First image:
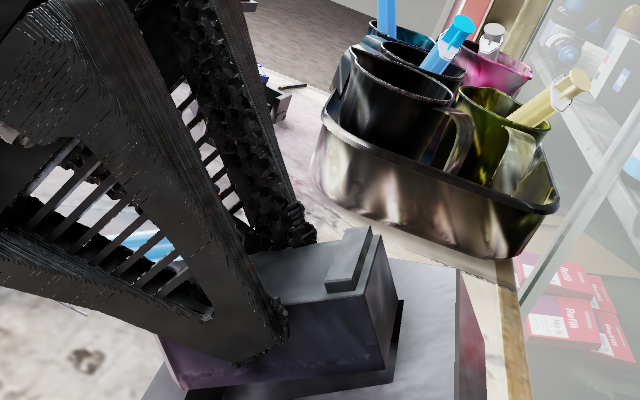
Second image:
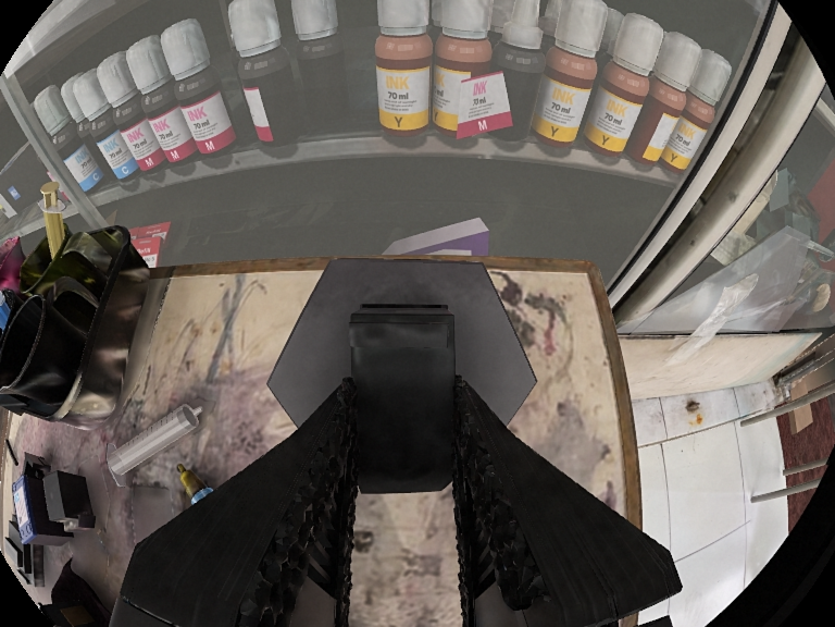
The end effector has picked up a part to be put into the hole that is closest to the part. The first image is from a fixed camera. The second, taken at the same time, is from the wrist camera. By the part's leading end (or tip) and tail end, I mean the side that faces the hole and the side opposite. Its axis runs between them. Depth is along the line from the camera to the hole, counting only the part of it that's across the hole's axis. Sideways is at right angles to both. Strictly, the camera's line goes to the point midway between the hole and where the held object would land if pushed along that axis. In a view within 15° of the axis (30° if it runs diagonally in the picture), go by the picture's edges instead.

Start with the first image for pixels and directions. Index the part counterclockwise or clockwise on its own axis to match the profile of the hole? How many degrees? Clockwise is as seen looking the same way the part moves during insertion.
1 degree clockwise
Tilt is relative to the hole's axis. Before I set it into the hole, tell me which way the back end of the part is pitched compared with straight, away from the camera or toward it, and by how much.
Away from the camera by 2°
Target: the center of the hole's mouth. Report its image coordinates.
[289, 356]
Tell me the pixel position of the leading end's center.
[283, 344]
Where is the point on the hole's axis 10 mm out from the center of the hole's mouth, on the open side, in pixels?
[274, 326]
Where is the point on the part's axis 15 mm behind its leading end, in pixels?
[265, 294]
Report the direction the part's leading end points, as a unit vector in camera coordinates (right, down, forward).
[0.27, 0.90, 0.34]
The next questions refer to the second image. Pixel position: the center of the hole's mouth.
[405, 387]
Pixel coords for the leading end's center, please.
[406, 392]
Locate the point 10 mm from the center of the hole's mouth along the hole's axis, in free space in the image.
[407, 399]
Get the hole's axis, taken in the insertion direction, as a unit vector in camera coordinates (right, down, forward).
[-0.10, -0.18, 0.98]
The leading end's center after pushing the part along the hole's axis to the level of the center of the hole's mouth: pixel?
[405, 387]
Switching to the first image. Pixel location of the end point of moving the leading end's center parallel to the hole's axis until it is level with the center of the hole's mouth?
[289, 356]
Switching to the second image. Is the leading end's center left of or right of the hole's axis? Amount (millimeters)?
0 mm
